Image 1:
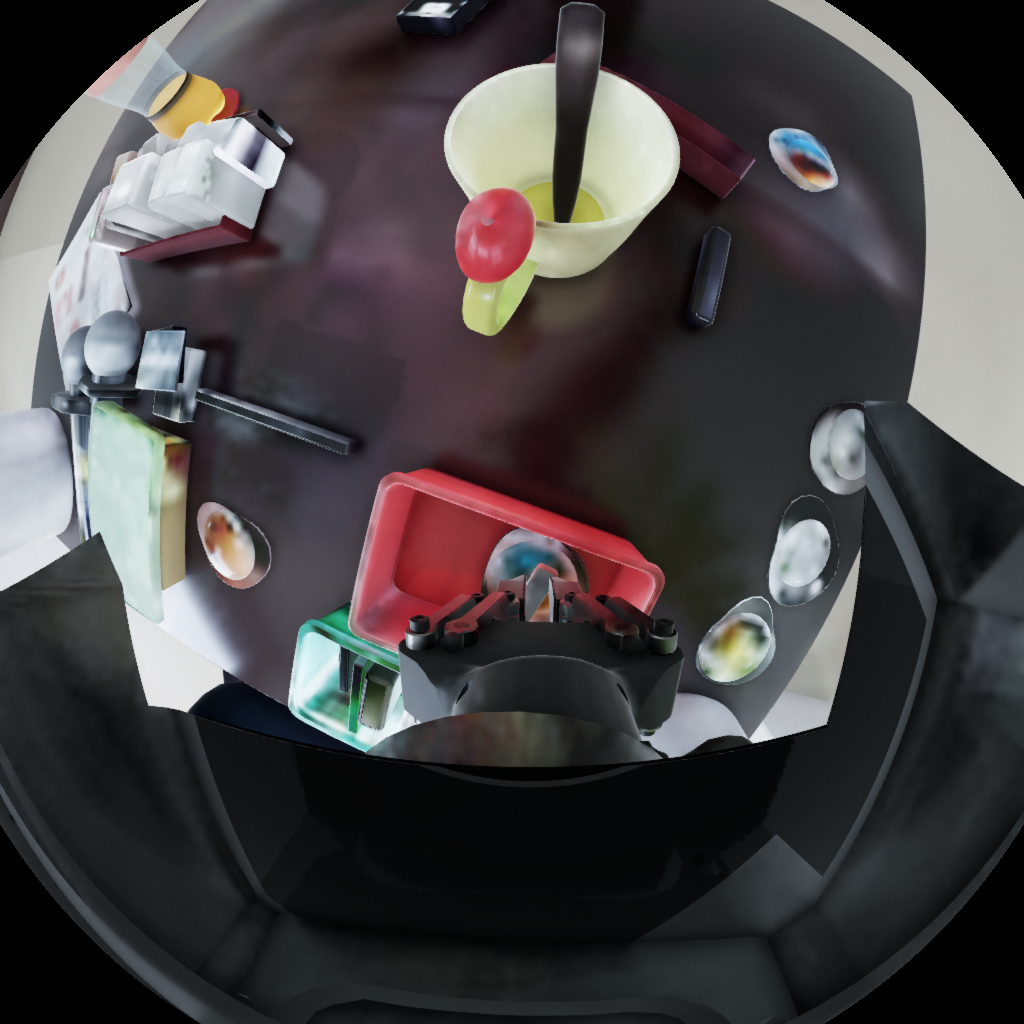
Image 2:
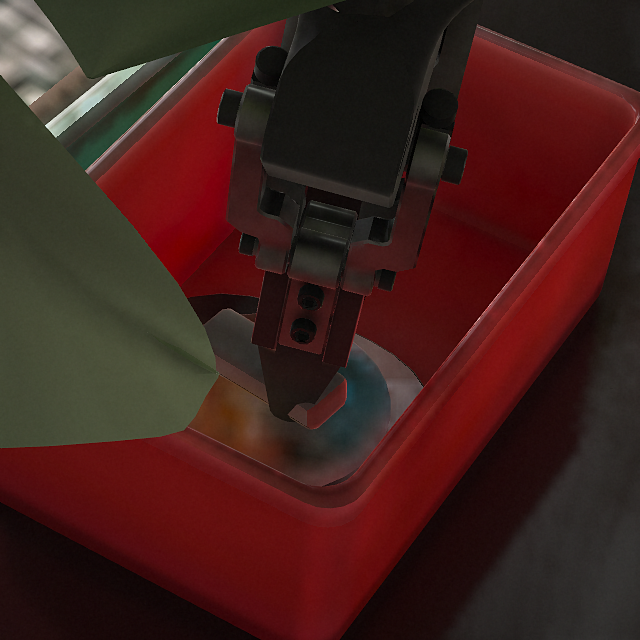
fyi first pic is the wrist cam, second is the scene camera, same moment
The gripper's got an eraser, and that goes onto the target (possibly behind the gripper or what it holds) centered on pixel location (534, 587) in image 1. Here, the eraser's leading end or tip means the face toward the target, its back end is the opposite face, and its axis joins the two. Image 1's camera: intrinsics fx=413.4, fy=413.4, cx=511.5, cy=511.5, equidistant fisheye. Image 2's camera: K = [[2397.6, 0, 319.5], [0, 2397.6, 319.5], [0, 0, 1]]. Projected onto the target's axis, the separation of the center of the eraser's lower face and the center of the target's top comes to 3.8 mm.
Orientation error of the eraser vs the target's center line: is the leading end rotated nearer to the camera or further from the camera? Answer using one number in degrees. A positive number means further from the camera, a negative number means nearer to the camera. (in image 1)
-3
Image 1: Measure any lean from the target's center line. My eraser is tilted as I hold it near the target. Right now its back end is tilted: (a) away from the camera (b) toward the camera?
a
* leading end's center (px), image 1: [534, 589]
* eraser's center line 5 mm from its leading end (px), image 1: [533, 593]
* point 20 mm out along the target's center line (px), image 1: [534, 602]
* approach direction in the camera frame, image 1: [0.07, -0.23, 0.97]
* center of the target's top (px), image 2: [266, 394]
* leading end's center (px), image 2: [269, 382]
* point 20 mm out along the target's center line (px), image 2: [270, 332]
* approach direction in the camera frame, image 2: [-0.06, 0.70, 0.71]
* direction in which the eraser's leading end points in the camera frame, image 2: [-0.01, 0.71, 0.70]
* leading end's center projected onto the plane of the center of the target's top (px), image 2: [268, 394]
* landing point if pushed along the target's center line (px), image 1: [534, 586]
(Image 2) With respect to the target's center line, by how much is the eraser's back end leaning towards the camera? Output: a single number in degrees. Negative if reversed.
-1
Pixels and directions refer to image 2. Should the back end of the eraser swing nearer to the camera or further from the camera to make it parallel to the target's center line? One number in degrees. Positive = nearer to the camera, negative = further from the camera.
1
